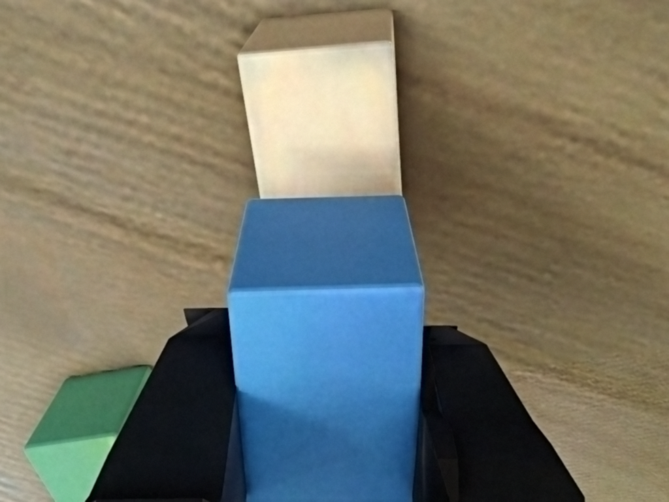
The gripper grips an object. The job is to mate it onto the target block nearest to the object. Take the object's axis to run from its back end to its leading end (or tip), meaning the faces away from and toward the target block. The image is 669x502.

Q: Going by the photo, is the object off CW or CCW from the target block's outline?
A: It's off 5° CW.
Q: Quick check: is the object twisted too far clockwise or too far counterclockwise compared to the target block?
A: clockwise
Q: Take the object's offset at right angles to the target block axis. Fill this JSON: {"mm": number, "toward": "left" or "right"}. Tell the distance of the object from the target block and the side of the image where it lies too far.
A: {"mm": 4.2, "toward": "right"}
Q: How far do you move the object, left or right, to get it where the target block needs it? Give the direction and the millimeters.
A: 4.2 mm left
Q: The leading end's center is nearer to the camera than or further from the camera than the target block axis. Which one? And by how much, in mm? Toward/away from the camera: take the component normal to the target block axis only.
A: further, 17.0 mm
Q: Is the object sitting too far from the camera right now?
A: Yes
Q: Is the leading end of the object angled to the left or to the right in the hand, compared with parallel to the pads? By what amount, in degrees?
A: 0°
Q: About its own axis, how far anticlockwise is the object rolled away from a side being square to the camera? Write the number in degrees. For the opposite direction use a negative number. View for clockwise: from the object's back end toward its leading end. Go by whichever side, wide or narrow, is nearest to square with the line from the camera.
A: 0
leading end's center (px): (330, 333)
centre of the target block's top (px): (329, 193)
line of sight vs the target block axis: 26°
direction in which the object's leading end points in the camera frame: [-0.01, -0.50, 0.87]
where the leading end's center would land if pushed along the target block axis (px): (339, 265)
